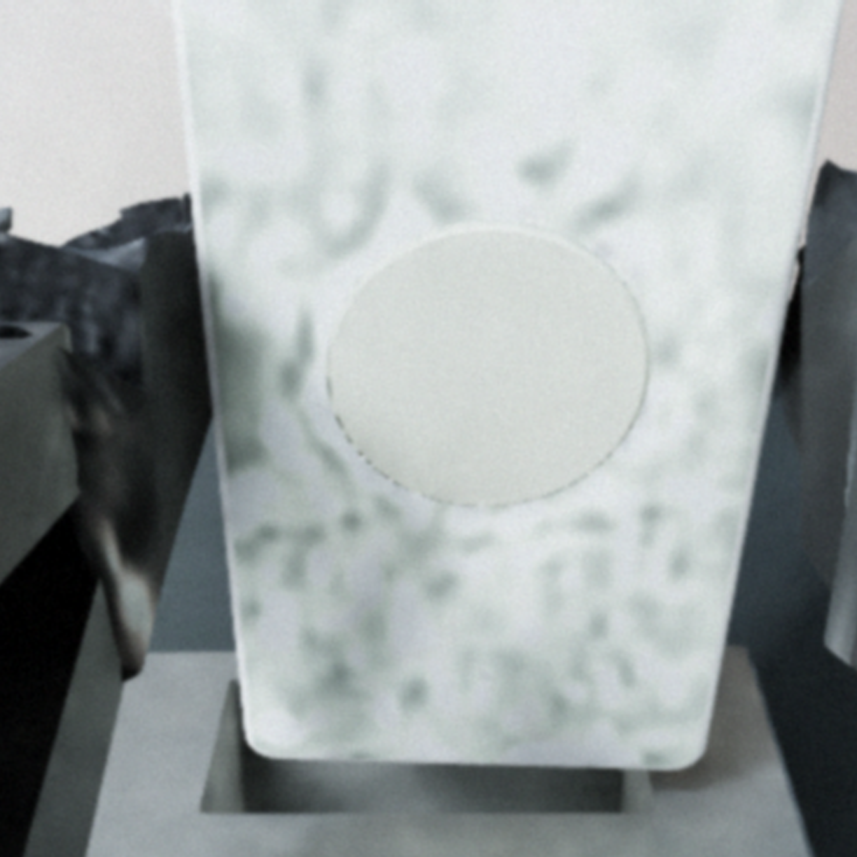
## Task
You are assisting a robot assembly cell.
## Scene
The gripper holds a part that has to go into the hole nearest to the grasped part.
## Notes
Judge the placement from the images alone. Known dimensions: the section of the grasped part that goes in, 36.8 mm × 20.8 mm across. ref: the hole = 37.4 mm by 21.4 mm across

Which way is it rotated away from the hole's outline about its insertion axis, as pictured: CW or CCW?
CW
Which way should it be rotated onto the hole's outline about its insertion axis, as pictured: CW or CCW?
CCW
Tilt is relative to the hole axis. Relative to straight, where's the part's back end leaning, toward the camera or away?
It's leaning toward the camera.
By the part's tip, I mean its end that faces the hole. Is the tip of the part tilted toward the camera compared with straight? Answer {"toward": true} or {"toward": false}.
{"toward": false}
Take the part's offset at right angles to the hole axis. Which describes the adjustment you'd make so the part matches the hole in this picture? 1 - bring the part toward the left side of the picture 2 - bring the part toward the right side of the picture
1
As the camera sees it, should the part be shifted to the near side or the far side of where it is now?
the near side
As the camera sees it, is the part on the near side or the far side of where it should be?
the far side
